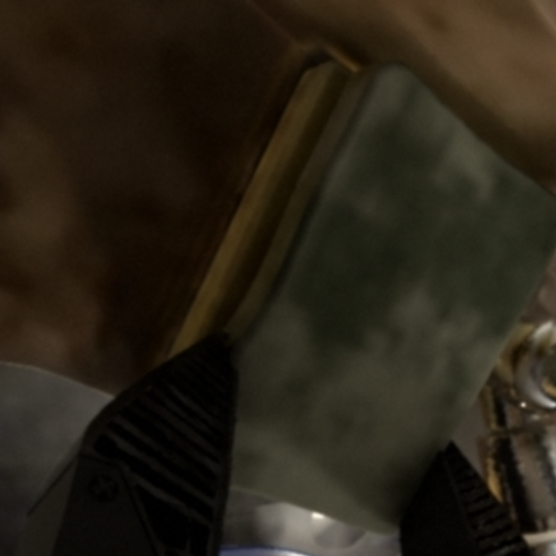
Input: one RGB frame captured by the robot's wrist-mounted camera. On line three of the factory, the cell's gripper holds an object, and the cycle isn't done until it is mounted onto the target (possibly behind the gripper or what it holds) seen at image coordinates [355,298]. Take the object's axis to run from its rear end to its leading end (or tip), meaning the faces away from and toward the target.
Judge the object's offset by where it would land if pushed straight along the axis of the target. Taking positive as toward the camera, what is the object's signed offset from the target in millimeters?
+3 mm
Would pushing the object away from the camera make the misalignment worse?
No
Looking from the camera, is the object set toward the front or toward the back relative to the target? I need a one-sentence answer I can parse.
It is set toward the front.
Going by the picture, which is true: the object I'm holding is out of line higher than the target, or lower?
lower
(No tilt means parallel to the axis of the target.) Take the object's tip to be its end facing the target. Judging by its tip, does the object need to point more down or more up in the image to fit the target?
down
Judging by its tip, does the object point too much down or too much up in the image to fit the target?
up
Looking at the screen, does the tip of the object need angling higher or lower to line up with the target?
Lower
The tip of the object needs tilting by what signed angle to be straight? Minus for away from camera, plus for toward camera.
+3°
